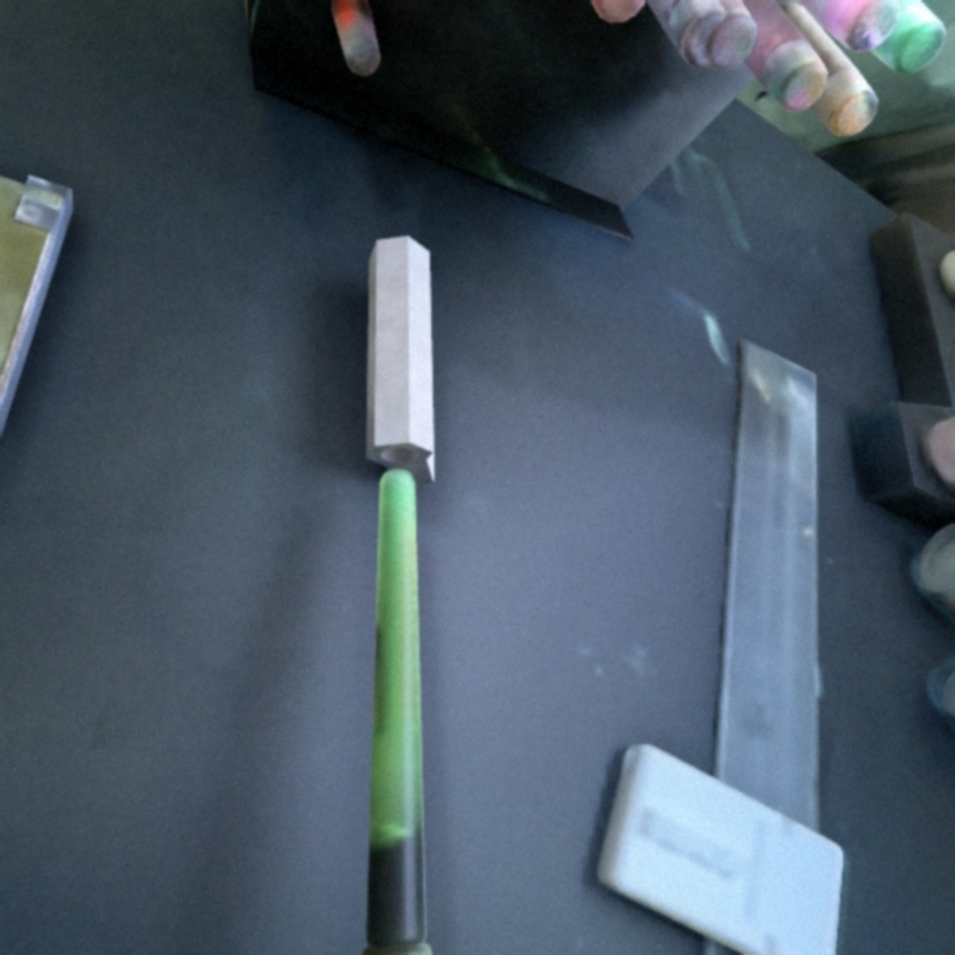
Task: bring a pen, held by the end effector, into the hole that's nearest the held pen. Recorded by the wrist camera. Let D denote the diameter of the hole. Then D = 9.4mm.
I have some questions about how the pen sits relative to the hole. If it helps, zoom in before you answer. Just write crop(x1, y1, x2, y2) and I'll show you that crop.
crop(300, 350, 520, 570)
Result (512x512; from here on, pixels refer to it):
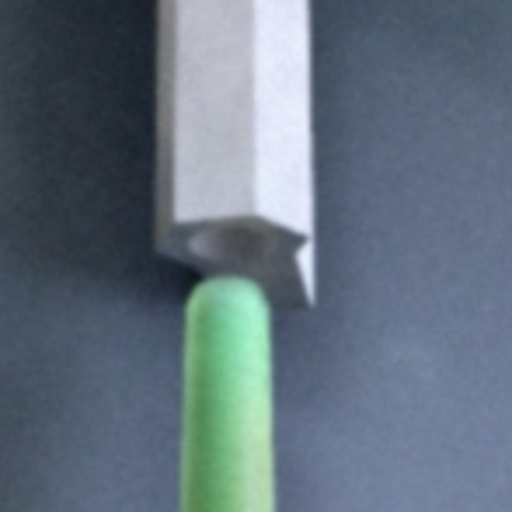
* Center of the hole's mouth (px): (233, 244)
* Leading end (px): (228, 289)
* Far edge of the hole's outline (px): (233, 261)
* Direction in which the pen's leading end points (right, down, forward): [-0.06, -0.86, 0.51]
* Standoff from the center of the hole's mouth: 6.1 mm
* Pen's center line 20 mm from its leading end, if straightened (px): (228, 485)
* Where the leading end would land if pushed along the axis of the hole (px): (228, 233)
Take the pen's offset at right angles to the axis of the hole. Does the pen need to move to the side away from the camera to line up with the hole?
Yes
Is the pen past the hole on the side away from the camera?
No
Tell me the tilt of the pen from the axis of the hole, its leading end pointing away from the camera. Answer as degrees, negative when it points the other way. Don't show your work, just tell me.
+10
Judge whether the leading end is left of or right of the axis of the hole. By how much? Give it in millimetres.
Left, 0.5 mm
